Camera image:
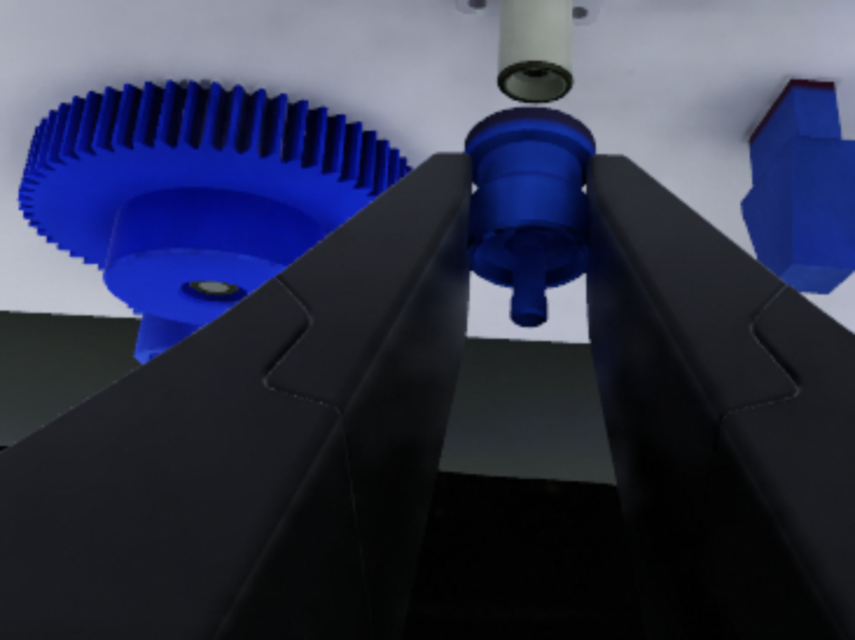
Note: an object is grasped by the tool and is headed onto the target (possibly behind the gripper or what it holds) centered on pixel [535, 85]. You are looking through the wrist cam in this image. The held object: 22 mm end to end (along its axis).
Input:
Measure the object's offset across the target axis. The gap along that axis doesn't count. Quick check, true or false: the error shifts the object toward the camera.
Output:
False
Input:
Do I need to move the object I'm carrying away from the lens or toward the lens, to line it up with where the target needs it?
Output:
I need to move it toward the lens.
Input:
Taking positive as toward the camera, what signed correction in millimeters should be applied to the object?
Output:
+3.8 mm
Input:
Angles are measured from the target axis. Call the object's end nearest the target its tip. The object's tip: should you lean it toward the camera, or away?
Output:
toward
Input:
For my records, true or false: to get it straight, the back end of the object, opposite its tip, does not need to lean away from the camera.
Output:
False
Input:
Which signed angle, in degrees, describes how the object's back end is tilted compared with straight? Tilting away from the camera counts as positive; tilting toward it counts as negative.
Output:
-10°
